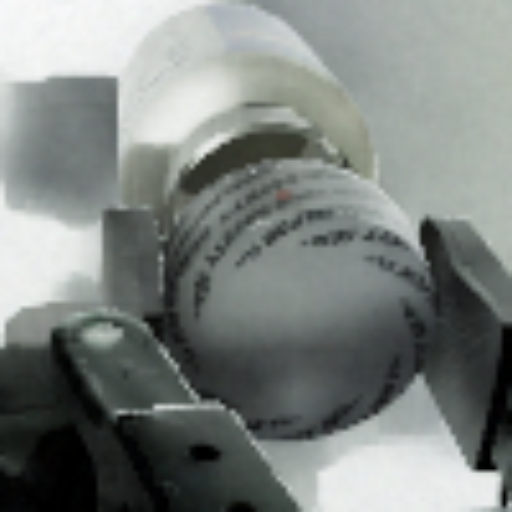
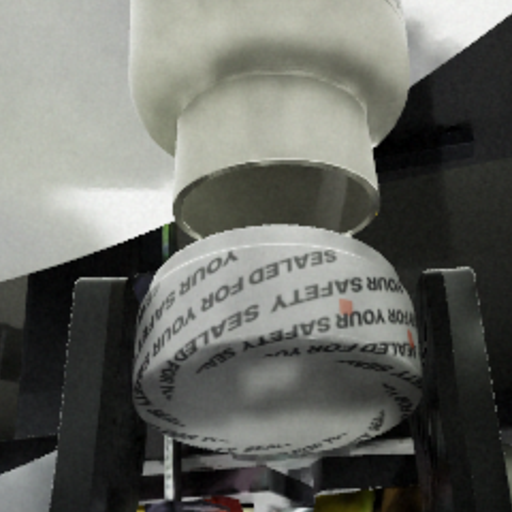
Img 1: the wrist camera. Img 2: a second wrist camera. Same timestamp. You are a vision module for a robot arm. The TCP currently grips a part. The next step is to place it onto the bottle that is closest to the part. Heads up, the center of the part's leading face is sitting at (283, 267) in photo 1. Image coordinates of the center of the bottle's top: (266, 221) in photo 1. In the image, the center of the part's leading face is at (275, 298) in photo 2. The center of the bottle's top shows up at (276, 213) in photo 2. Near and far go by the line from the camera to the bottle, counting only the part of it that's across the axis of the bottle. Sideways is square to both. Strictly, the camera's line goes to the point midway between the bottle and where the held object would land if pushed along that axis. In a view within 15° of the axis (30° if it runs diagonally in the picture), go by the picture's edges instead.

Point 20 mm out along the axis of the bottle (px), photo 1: (284, 267)
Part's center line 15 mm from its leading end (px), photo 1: (298, 326)
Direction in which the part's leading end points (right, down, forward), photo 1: [-0.01, -0.49, 0.87]
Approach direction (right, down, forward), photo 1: [-0.01, -0.30, 0.95]
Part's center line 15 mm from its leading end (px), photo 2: (278, 390)
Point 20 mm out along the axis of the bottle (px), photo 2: (282, 334)
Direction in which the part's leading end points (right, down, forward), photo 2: [-0.04, -0.86, 0.52]
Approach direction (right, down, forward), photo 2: [-0.05, -0.94, 0.34]
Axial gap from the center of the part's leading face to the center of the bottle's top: 15.0 mm
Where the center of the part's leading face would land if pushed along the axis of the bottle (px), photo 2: (271, 208)
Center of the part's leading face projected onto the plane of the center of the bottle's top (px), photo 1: (270, 232)
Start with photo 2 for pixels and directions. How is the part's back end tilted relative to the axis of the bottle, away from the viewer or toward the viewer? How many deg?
Toward, 11.4°
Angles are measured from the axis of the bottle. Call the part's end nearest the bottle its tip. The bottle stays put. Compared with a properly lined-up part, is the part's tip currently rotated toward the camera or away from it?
The tip is rotated 11.4° away from the camera.
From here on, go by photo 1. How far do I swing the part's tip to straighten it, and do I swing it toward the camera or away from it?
10.7°, away from the camera
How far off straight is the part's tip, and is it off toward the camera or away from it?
10.7°, toward the camera
